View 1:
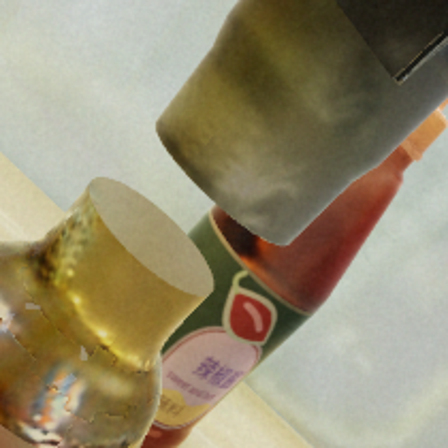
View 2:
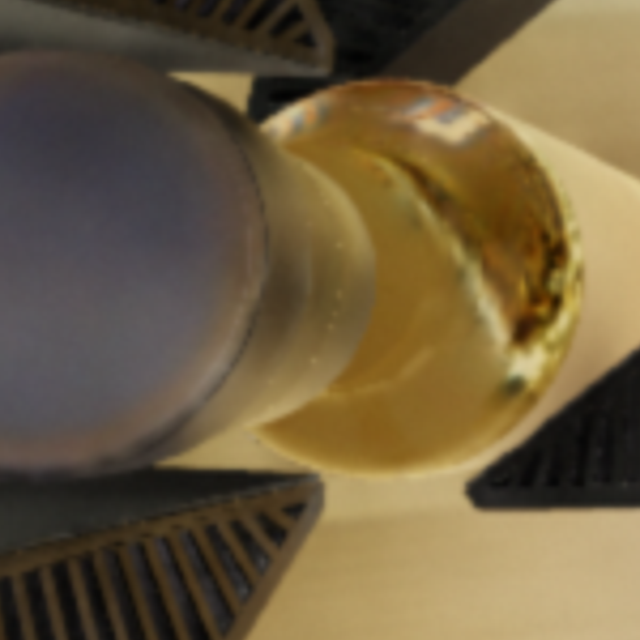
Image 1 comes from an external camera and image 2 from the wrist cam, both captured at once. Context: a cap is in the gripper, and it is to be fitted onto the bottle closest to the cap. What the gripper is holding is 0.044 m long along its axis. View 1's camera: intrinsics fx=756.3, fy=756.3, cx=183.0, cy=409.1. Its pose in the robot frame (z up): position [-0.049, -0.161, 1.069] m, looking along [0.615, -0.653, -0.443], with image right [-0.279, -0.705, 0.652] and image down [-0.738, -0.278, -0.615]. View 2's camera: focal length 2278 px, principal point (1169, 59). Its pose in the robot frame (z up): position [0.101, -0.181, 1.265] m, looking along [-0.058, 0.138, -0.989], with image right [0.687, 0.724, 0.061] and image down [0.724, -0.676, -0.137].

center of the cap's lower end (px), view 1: (223, 183)
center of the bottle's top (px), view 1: (154, 235)
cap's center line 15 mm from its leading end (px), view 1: (294, 102)
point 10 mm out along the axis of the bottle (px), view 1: (197, 187)
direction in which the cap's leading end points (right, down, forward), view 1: [-0.64, 0.63, 0.44]
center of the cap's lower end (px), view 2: (234, 286)
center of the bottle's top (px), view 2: (300, 266)
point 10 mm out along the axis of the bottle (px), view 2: (267, 261)
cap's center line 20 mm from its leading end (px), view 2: (159, 279)
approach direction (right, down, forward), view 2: [-0.06, 0.14, 0.99]
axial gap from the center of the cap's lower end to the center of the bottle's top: 12.5 mm
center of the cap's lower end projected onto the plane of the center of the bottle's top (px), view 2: (277, 291)
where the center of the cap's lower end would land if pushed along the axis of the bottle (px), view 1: (169, 243)
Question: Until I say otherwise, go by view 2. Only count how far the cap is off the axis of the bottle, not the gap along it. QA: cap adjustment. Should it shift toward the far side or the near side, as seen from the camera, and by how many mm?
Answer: Near side, 1.8 mm
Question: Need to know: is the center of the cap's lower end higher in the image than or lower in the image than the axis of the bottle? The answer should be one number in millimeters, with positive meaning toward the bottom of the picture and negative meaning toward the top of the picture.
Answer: 2.8
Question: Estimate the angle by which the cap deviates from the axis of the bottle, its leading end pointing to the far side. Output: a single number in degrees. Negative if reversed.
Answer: 1
